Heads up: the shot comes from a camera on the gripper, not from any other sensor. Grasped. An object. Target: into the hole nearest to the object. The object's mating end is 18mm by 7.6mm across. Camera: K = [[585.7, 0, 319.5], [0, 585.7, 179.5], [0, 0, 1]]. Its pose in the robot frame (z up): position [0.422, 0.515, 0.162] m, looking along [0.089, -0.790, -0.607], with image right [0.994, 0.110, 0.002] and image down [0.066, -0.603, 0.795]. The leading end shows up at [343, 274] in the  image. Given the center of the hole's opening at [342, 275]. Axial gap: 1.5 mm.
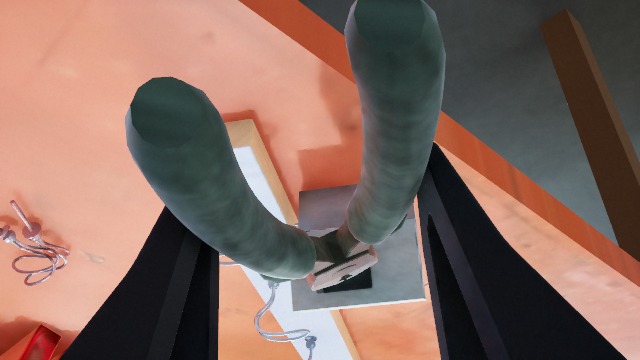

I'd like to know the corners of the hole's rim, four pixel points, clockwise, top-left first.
[313, 263], [369, 257], [372, 288], [316, 293]
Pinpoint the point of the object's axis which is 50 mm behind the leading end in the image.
[336, 251]
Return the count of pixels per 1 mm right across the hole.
2.5
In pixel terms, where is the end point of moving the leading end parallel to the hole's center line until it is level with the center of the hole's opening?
[343, 275]
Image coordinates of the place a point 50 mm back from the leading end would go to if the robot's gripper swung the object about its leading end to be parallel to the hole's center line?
[317, 262]
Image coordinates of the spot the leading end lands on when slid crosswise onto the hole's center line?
[342, 275]
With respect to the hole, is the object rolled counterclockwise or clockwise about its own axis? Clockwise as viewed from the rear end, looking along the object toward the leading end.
counterclockwise
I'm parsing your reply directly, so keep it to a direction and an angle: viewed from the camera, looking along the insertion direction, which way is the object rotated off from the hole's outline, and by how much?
counterclockwise 19°
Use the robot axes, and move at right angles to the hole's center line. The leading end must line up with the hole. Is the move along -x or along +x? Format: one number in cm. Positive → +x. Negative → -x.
0.0
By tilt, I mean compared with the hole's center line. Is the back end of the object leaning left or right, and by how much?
Right, 7°
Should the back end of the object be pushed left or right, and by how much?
Left, 7°
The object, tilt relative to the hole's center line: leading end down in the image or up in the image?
down
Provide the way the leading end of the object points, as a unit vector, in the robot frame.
[0.18, -0.92, -0.34]
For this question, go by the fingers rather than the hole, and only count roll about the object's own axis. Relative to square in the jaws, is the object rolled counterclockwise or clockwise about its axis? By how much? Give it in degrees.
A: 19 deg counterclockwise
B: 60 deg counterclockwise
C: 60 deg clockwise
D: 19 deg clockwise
A
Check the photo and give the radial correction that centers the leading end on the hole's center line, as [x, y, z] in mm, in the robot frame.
[-0.4, -0.2, 0.1]
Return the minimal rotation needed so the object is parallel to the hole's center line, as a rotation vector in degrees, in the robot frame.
[4, -2, 6]
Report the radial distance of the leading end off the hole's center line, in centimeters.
0.0 cm
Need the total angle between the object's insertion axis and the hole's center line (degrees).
8 deg
